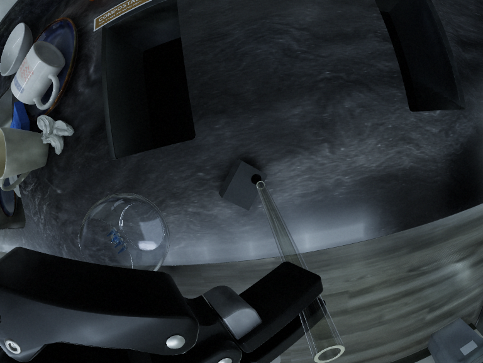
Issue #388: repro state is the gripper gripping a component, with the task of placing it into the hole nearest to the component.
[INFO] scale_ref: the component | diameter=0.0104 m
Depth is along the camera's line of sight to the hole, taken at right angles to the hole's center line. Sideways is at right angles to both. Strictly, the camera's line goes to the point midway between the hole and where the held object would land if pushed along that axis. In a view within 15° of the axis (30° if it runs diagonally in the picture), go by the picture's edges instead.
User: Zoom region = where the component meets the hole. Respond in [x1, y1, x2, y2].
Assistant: [210, 130, 310, 230]
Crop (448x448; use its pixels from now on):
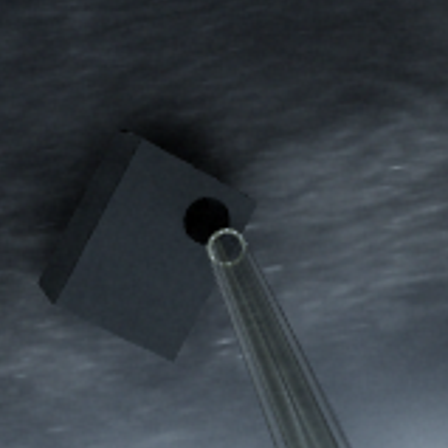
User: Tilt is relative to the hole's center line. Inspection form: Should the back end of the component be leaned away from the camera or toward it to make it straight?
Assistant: The back end should be leaned 9° away from the camera.
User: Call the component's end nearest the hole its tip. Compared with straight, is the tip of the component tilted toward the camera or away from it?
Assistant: The tip is tilted 9° away from the camera.
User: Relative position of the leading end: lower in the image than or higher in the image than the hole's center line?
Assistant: Lower
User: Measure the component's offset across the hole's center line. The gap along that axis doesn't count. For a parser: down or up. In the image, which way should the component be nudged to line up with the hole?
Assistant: up
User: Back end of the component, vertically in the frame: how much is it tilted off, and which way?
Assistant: 10°, down
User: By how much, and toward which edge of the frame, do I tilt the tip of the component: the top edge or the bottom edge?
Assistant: 10° toward the bottom edge
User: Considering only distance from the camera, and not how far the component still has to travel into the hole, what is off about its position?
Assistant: It is too far from the camera
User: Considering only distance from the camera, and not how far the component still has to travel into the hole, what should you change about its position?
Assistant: Move it closer to the camera
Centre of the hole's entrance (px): (207, 220)
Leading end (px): (226, 247)
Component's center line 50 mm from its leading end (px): (253, 309)
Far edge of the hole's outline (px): (227, 230)
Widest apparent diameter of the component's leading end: 41 px
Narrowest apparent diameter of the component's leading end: 39 px
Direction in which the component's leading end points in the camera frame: [-0.03, -0.24, 0.97]
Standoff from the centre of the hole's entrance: 2 mm
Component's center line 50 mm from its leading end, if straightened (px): (304, 288)
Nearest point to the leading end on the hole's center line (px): (209, 222)
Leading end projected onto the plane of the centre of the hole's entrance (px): (223, 246)
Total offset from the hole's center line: 8 mm
